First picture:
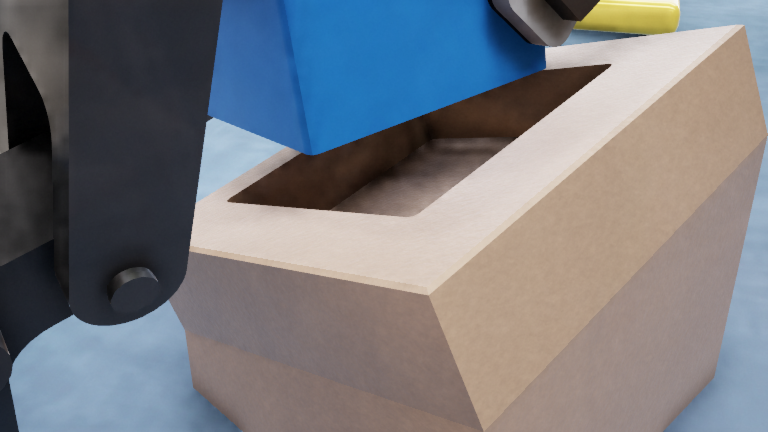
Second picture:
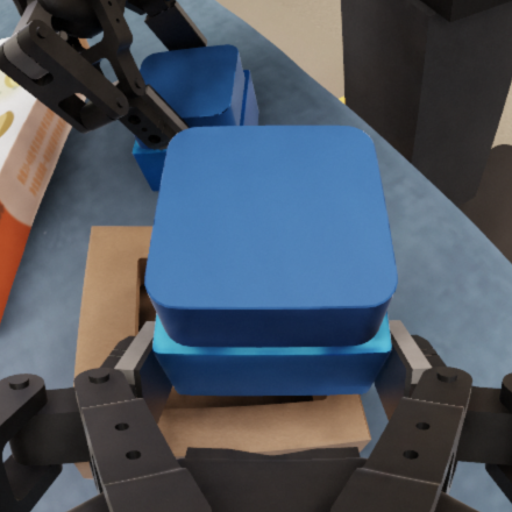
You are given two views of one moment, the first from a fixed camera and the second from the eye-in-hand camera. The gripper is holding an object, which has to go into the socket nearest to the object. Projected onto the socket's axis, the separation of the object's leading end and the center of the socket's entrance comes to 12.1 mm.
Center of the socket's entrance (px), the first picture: (411, 135)
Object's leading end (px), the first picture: (355, 85)
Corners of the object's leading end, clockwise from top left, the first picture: (176, 103), (383, 38), (549, 67), (312, 157)
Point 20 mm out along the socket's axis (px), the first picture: (380, 52)
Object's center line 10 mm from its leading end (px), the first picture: (348, 44)
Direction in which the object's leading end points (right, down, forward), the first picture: [0.14, 0.90, 0.42]
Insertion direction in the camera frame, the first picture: [0.35, 0.86, 0.36]
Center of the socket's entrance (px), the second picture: (224, 325)
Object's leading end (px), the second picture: (272, 309)
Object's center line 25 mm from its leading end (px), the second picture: (271, 273)
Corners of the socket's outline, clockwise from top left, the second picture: (137, 257), (295, 256), (328, 399), (134, 409)
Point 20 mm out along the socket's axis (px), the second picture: (229, 292)
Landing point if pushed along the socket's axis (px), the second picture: (267, 328)
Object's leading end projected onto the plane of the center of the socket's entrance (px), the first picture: (373, 132)

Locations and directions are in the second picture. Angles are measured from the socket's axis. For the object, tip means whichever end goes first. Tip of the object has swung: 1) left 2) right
2

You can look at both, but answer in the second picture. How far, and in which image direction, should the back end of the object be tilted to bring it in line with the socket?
8° to the right

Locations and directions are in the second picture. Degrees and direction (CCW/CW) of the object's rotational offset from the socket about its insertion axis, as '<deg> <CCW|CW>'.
8 CW

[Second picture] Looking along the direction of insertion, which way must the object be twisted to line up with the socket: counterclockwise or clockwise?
counterclockwise

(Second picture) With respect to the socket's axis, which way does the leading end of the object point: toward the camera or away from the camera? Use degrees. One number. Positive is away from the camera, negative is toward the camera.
10

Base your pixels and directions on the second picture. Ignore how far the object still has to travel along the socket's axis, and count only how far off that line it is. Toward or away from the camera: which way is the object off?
Away from the camera

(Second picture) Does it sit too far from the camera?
Yes.
